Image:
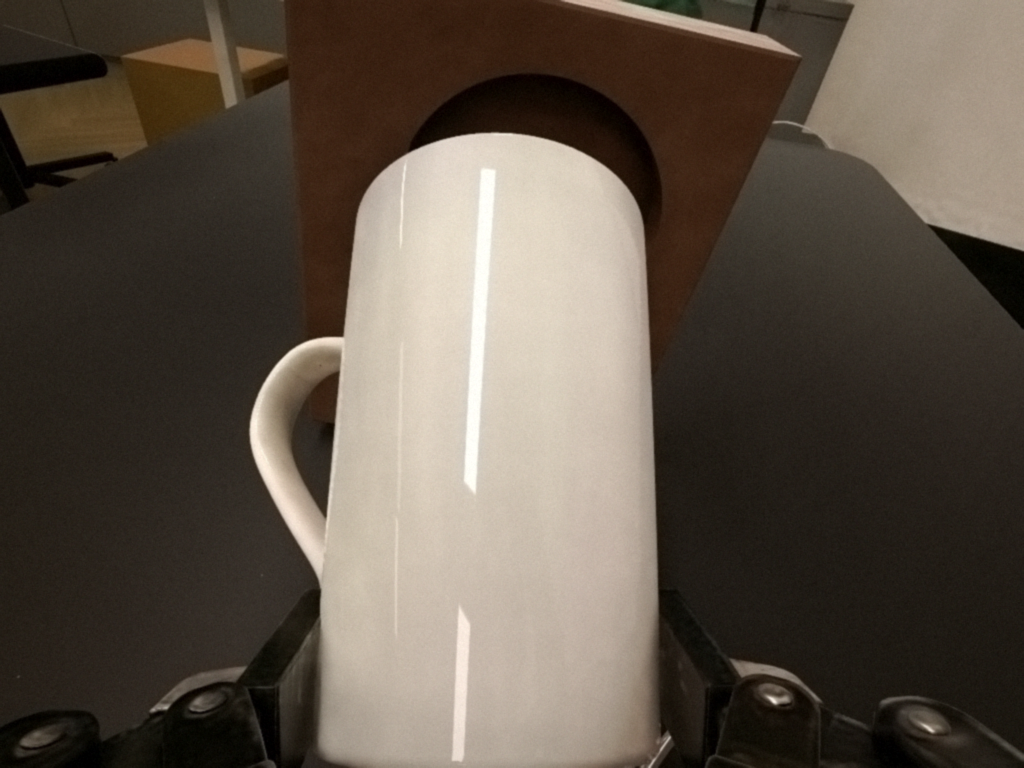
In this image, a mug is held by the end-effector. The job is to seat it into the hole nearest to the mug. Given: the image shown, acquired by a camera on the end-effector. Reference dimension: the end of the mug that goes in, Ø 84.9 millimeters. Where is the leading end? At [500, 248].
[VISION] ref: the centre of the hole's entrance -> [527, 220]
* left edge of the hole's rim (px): [395, 214]
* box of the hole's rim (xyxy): [395, 74, 661, 328]
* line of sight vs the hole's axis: 25 degrees
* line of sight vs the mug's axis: 50 degrees
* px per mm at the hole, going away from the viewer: 2.9
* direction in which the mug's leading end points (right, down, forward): [0.01, -0.90, 0.45]
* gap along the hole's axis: 18.0 mm
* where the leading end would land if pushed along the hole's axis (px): [502, 222]
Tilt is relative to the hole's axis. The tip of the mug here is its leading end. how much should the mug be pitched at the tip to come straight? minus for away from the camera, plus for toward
-23°
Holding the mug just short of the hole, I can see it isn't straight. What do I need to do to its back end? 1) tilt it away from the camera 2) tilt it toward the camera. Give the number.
2
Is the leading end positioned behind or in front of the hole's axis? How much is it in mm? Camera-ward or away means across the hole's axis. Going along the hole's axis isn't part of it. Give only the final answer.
behind, 1.0 mm
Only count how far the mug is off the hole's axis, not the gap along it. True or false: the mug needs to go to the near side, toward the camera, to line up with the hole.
True
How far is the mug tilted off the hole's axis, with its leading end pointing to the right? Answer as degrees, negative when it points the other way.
-1
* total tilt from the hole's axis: 23 degrees
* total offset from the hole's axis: 8.3 mm
